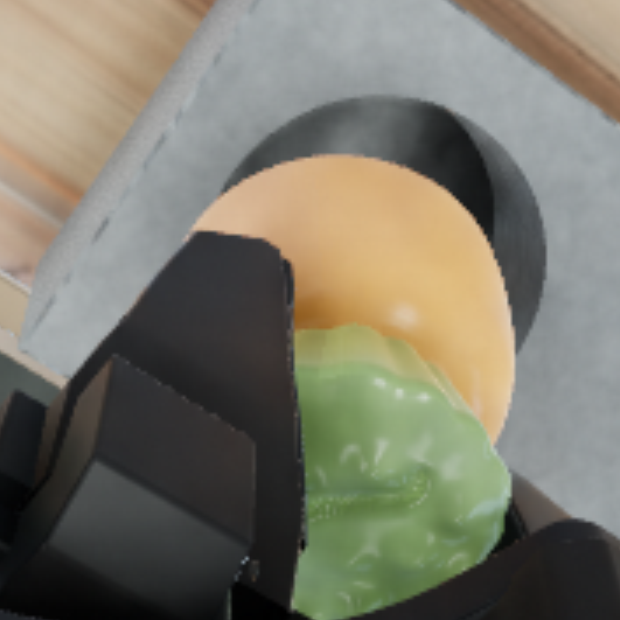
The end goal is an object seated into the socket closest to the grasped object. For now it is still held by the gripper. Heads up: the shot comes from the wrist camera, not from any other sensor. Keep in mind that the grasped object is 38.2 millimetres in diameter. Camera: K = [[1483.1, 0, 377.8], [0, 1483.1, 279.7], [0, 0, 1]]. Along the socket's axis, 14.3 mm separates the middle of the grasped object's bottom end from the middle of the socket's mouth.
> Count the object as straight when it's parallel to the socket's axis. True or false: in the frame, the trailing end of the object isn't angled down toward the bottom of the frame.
False
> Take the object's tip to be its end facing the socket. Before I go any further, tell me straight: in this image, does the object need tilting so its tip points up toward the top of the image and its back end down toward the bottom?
No
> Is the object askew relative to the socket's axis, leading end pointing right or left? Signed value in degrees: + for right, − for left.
7
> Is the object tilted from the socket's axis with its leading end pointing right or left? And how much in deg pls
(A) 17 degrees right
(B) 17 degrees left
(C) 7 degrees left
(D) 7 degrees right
D
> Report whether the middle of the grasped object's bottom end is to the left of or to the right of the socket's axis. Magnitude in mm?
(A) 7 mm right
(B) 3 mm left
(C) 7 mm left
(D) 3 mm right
C
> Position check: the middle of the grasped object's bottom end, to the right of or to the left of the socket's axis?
left
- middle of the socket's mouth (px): [377, 272]
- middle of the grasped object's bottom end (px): [336, 302]
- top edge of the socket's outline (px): [377, 95]
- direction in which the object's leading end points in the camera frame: [-0.03, -0.48, 0.88]
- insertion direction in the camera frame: [-0.17, -0.23, 0.96]
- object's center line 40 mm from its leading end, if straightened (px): [399, 415]
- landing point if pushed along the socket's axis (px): [320, 273]
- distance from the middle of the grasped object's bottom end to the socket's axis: 7 mm
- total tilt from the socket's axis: 16 degrees
